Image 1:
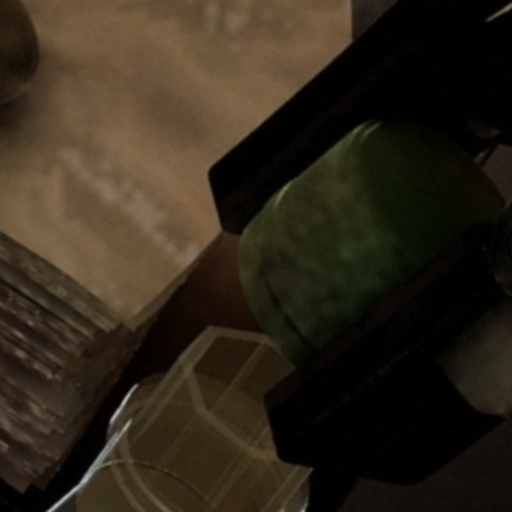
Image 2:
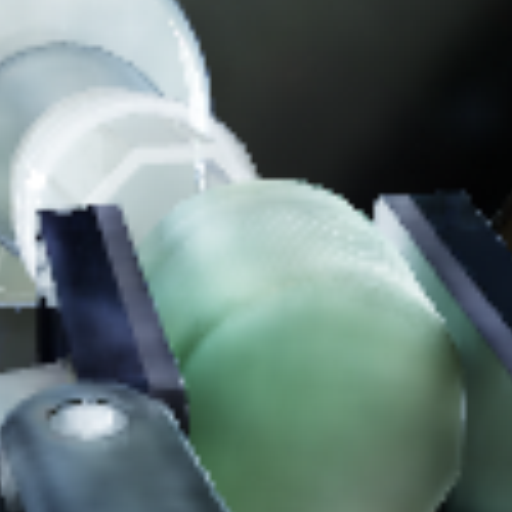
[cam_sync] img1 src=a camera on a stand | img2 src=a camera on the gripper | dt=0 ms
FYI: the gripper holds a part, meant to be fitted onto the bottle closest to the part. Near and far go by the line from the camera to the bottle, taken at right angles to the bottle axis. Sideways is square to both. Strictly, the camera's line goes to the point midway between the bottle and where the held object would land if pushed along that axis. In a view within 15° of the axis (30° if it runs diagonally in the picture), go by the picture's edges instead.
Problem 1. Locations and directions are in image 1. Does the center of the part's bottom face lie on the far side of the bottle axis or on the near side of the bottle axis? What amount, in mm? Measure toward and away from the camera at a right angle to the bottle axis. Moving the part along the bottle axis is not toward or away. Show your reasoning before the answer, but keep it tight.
Image 1: leading end at [324, 305], bottle at [260, 395]
Image 2: leading end at [257, 315], bottle at [177, 251]
Let g be the gap along the axis, d the offset away from image 1's camera, and s the offset to the right in image 1
s ≈ -0.4 mm
In image 1 it looks 12.3 mm out along the axis: 0.79 g + 0.61 d = 12.3
In image 2 it looks 8.6 mm out along the axis: 0.38 g + 0.93 d = 8.6
Solving: g = 12.3 mm, d = 4.2 mm
So: 4.2 mm to the far side
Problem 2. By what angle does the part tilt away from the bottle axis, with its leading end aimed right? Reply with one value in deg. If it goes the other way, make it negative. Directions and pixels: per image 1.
-10
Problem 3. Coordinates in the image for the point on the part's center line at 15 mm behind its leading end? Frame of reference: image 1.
[411, 232]
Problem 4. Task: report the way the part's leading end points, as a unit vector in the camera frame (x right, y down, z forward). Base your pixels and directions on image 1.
[-0.61, 0.53, 0.59]
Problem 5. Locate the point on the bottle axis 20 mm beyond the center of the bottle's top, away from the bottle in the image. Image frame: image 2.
[248, 314]
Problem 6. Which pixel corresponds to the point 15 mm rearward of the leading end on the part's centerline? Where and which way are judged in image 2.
[299, 398]
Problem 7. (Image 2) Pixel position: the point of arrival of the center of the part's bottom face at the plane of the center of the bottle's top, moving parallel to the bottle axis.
[213, 277]
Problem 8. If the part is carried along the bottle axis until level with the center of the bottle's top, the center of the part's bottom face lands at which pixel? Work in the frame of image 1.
[272, 374]
